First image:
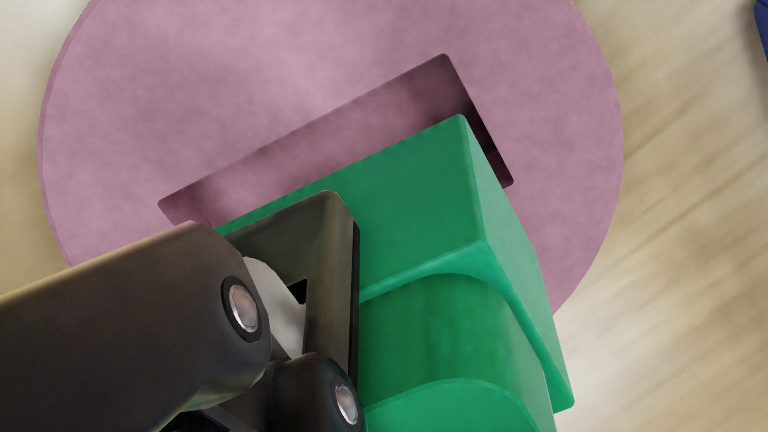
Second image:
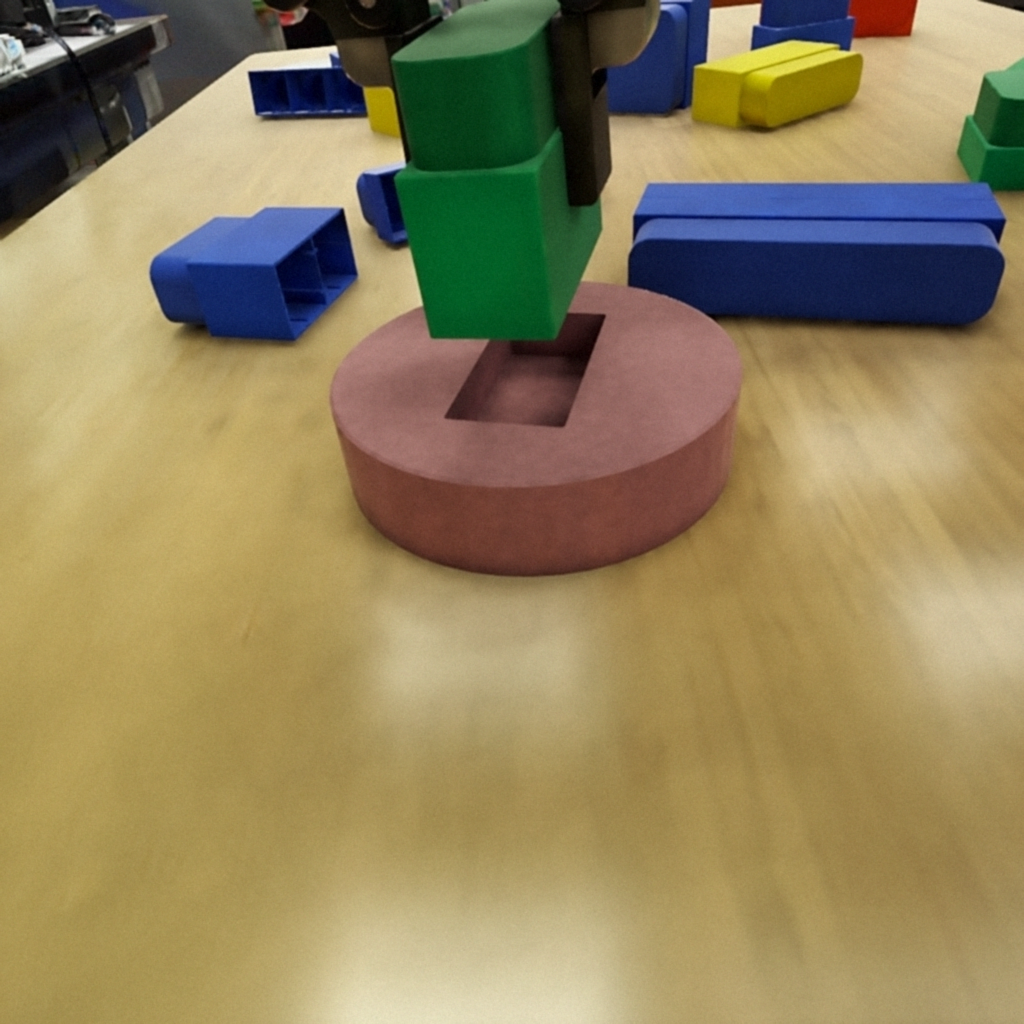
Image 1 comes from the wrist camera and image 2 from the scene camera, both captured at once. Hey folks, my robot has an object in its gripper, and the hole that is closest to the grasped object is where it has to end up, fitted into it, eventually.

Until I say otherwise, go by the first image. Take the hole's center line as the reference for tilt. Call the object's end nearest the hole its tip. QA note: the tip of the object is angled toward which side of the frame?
Right

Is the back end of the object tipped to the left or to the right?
left

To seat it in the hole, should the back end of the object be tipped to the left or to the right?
right
